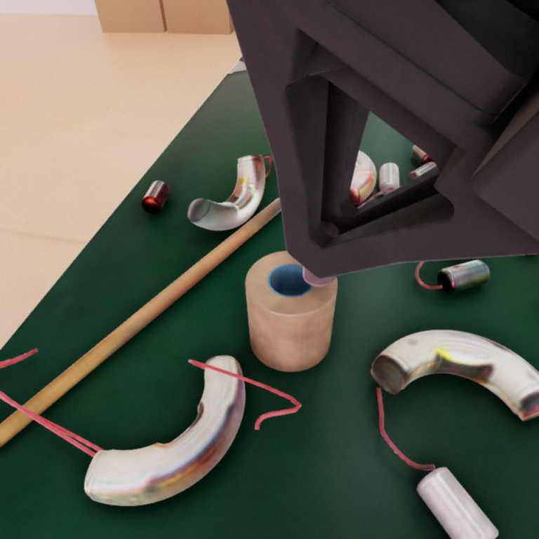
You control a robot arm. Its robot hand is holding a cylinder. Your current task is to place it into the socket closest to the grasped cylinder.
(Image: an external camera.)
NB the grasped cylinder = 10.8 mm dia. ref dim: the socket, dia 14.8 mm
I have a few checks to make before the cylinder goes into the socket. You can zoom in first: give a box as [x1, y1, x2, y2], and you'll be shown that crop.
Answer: [200, 180, 400, 380]
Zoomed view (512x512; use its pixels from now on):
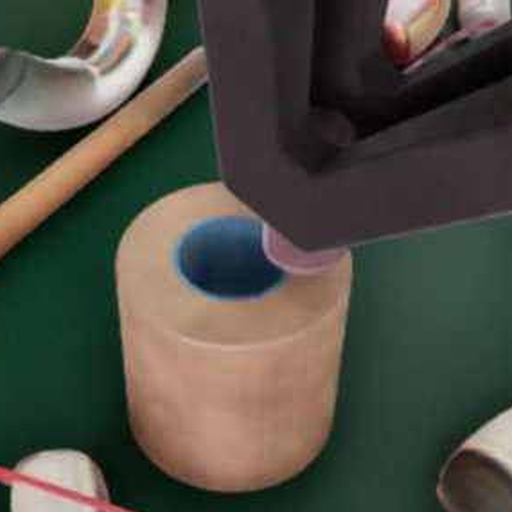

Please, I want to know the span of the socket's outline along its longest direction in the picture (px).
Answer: 112 px

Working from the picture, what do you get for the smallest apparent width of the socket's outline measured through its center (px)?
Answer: 78 px

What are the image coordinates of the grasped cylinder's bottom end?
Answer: (304, 249)

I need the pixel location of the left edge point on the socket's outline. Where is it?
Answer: (177, 253)

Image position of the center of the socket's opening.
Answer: (233, 256)

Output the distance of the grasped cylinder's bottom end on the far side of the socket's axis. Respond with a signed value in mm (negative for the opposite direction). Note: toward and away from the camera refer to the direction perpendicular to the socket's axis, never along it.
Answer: -2

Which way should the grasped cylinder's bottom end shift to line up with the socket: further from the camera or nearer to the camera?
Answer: Further

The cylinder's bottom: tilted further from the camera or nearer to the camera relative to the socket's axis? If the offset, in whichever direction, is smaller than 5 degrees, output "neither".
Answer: neither

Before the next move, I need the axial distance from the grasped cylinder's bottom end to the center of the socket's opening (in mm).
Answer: 4 mm

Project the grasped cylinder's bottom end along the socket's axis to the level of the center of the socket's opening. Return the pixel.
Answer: (302, 273)
